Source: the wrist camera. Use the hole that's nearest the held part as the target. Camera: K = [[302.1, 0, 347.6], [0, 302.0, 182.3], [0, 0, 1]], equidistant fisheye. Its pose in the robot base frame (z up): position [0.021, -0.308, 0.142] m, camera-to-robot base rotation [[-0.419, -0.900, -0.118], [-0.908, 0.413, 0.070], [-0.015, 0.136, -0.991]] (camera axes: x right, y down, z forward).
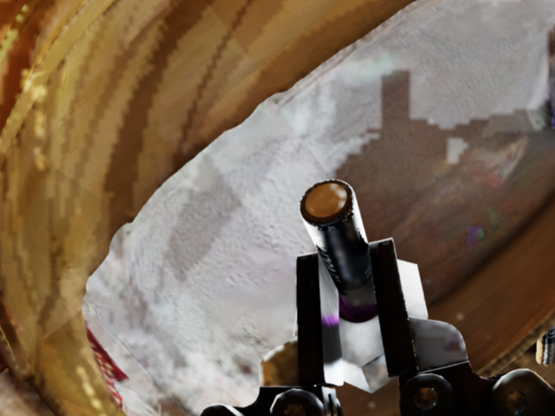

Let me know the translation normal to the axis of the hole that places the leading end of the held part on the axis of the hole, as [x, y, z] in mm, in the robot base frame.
[0.0, 1.4, 0.8]
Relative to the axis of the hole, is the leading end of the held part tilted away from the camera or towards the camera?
Away
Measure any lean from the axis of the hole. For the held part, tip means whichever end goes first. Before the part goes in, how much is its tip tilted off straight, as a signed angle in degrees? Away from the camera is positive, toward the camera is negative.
+9°
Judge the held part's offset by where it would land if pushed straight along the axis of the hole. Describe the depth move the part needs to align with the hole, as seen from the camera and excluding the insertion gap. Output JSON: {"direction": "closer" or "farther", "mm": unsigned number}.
{"direction": "closer", "mm": 0.7}
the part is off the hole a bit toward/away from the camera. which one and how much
away, 0.7 mm
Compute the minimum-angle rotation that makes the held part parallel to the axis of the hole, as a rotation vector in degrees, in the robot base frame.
[3, 9, -1]
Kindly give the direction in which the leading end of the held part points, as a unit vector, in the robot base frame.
[-0.79, 0.19, -0.58]
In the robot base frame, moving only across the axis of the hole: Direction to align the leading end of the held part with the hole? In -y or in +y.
+y
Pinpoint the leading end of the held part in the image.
(361, 294)
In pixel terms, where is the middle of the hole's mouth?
(358, 299)
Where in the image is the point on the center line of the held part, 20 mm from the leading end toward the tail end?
(352, 266)
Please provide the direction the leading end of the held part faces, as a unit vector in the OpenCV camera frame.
[0.17, 0.72, 0.68]
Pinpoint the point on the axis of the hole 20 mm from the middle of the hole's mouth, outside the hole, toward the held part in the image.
(349, 263)
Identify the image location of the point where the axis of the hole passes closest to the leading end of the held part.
(358, 297)
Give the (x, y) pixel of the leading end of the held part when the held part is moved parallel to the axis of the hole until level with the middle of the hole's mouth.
(362, 297)
